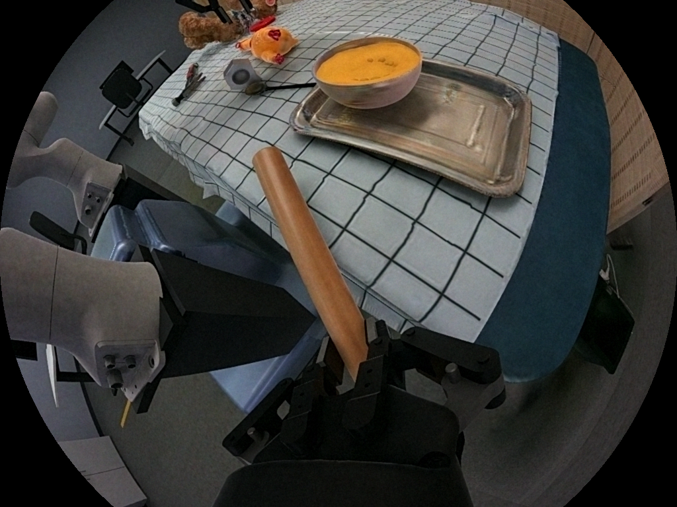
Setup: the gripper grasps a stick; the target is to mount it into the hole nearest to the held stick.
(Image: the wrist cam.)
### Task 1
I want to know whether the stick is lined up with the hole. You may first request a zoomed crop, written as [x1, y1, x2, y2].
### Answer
[120, 0, 430, 310]
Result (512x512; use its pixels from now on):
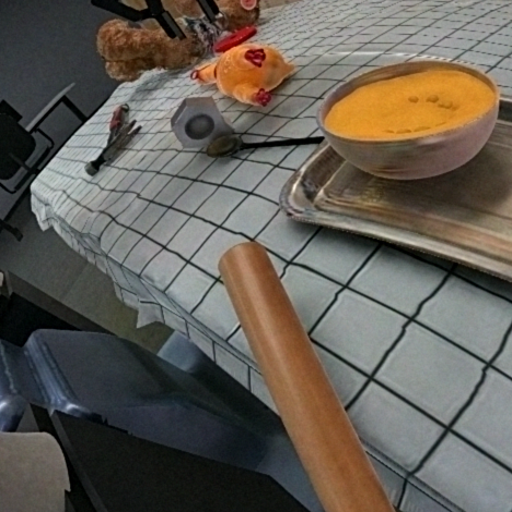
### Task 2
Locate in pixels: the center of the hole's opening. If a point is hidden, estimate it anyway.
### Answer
[199, 126]
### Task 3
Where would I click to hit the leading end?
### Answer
[241, 258]
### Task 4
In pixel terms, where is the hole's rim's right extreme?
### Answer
[214, 122]
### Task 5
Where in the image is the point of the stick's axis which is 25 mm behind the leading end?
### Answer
[257, 293]
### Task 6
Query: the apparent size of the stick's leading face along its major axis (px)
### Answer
51
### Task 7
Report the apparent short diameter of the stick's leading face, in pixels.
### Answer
30
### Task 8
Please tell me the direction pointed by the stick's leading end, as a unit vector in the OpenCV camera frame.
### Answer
[-0.44, -0.88, 0.15]
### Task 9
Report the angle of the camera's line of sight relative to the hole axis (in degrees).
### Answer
20
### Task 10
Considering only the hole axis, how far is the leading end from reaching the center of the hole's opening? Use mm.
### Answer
Can't tell exactly at this size: roughly 214 to 258 mm. A closer look would help.
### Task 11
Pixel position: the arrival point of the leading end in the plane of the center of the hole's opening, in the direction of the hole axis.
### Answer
[197, 118]
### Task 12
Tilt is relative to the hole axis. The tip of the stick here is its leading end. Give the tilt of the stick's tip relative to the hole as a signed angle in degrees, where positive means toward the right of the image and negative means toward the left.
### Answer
-4°
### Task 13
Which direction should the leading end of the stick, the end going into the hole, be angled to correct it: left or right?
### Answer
right
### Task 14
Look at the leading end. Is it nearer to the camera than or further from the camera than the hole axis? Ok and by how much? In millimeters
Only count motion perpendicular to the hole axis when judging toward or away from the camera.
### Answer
10.1 mm nearer
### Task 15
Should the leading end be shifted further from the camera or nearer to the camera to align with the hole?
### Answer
further
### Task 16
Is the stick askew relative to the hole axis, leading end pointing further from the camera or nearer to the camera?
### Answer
nearer
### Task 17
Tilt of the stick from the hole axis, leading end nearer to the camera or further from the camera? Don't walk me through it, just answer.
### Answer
nearer
